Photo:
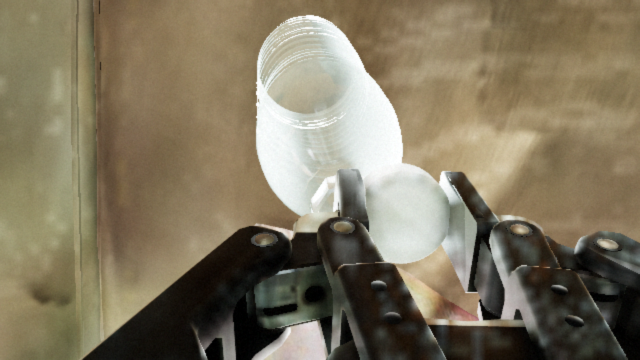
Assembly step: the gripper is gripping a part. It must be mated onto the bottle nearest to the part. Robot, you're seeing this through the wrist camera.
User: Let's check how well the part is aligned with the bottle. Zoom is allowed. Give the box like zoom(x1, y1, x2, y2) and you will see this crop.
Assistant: zoom(270, 50, 570, 350)
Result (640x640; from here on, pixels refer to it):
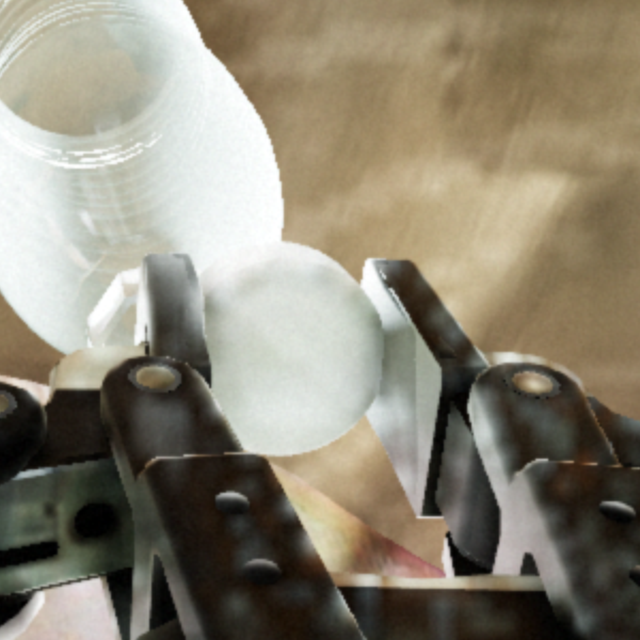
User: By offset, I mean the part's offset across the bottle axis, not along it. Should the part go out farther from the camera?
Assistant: Yes
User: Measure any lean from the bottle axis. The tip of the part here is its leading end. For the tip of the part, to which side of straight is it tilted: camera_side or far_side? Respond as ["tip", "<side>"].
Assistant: ["tip", "far_side"]
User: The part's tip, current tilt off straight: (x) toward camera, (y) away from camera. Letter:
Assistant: y
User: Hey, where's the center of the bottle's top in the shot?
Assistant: [170, 352]
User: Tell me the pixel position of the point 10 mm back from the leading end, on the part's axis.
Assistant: [283, 358]
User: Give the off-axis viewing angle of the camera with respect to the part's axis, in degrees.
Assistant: 21 deg
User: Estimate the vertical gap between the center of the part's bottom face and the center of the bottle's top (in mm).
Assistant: 6.1 mm
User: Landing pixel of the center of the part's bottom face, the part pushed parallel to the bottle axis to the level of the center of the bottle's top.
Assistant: [262, 316]
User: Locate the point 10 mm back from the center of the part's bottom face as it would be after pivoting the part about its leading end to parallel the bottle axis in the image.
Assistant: [286, 371]
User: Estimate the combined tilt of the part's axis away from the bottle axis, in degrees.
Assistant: 13 deg
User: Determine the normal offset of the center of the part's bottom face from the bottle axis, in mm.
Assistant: 15.3 mm
